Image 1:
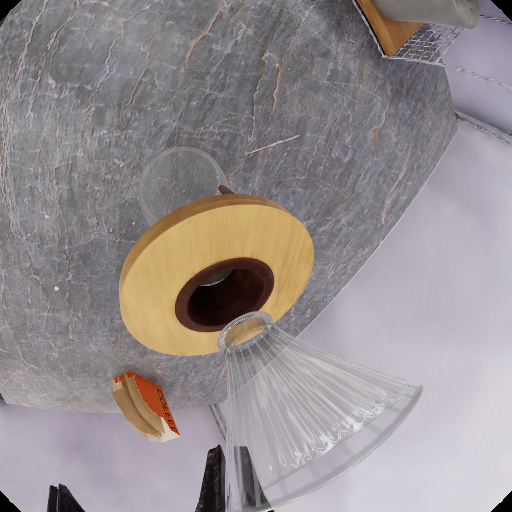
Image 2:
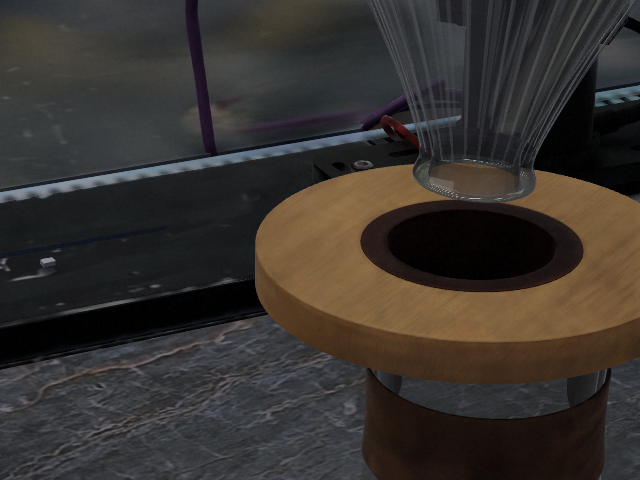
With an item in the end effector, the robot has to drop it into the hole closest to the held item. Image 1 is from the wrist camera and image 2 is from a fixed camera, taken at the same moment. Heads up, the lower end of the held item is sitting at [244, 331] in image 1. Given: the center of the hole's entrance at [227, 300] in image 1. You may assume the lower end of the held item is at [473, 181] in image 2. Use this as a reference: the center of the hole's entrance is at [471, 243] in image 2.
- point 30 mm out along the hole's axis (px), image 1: [249, 342]
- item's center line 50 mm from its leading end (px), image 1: [295, 409]
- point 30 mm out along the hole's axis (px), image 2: [476, 142]
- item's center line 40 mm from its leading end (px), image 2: [489, 39]
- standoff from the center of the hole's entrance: 20.7 mm
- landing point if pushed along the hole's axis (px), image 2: [470, 250]
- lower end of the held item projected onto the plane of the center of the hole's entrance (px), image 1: [230, 304]

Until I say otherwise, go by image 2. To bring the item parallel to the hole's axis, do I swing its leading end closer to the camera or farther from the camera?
farther

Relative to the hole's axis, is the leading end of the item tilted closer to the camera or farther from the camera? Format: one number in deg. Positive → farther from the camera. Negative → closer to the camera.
-2

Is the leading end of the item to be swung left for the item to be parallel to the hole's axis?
no

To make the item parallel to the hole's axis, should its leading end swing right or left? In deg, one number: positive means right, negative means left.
3

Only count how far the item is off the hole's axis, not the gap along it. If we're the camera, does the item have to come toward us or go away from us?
away from us

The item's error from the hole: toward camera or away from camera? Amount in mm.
Toward camera, 5.2 mm.
